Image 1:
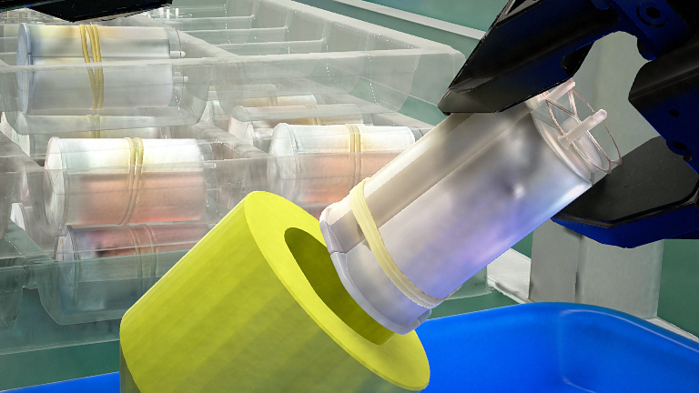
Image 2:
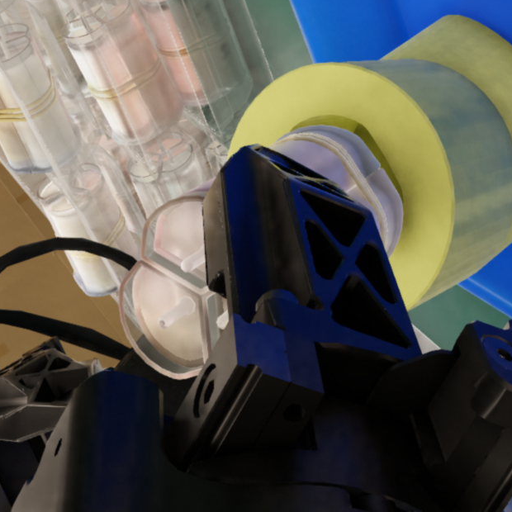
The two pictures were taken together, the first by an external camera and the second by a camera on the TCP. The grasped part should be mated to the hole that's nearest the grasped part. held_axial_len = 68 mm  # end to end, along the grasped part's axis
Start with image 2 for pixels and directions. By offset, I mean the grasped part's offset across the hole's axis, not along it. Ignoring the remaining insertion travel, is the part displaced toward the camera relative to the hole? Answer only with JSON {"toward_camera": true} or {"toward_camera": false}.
{"toward_camera": true}
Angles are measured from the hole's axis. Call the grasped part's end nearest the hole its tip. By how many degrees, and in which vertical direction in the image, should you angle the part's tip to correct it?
8° down
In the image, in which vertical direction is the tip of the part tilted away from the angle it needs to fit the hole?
Up
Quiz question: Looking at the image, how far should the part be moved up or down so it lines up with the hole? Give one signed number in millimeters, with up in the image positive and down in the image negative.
+2 mm
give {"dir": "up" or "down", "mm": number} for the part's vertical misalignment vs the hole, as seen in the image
{"dir": "down", "mm": 2}
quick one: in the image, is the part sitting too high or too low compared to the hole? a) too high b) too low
b
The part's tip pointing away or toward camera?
away
